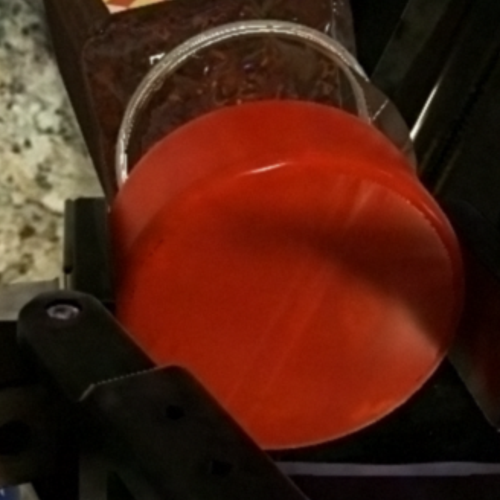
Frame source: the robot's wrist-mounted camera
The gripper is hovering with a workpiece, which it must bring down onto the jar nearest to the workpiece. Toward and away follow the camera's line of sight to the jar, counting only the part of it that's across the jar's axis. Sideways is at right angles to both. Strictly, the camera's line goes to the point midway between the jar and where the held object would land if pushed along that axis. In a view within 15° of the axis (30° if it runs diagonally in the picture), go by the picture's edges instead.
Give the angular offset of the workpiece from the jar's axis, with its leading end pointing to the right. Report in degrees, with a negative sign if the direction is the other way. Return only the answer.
6
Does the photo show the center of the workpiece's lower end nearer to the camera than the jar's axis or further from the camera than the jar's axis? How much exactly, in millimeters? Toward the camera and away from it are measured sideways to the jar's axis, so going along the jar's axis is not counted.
Further, 1 mm
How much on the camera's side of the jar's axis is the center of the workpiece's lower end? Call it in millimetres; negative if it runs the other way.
-1
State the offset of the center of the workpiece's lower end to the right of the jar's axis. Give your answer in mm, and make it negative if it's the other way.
-8
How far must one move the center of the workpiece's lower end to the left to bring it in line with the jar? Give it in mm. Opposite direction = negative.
-8
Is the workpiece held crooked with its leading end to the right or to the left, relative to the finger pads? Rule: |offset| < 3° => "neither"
neither
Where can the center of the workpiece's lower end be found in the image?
(262, 244)
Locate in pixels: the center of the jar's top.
(285, 199)
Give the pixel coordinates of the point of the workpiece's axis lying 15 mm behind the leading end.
(280, 292)
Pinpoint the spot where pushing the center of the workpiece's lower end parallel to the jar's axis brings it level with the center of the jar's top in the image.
(251, 227)
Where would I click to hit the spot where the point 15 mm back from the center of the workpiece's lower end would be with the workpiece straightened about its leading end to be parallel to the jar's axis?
(292, 292)
